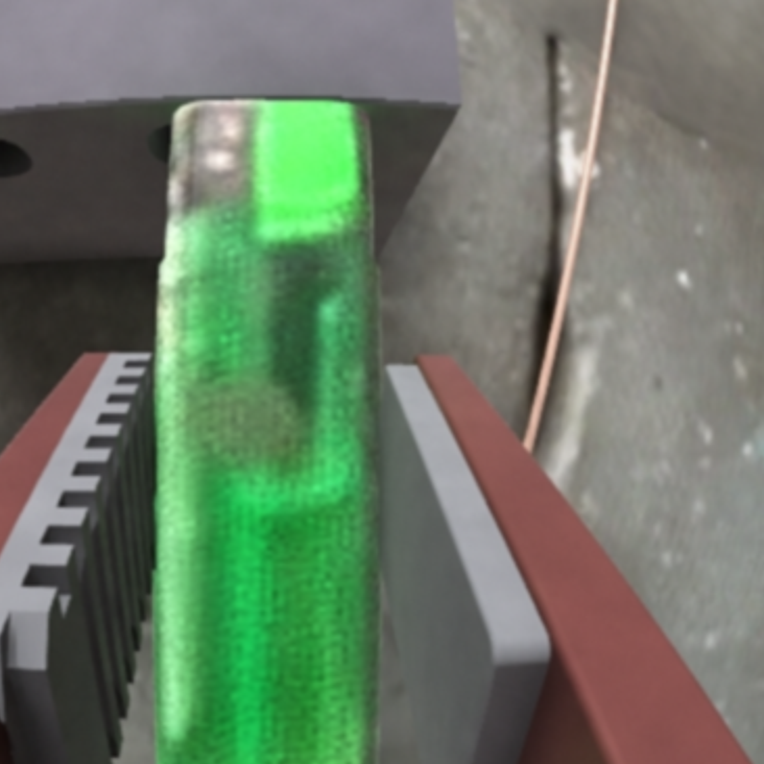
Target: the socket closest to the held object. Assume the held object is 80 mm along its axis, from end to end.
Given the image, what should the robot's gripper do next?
Swing the held object's rear end 4° away from the camera, pivoting on its leading end. Move the held object 2 mm left and 10 mm away from the camera. Then guide it straight in.
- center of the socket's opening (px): [253, 145]
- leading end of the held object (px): [271, 123]
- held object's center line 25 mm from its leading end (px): [268, 337]
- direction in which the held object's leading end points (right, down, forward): [0.00, -1.00, 0.04]
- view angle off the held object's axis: 61°
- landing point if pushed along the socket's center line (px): [271, 111]
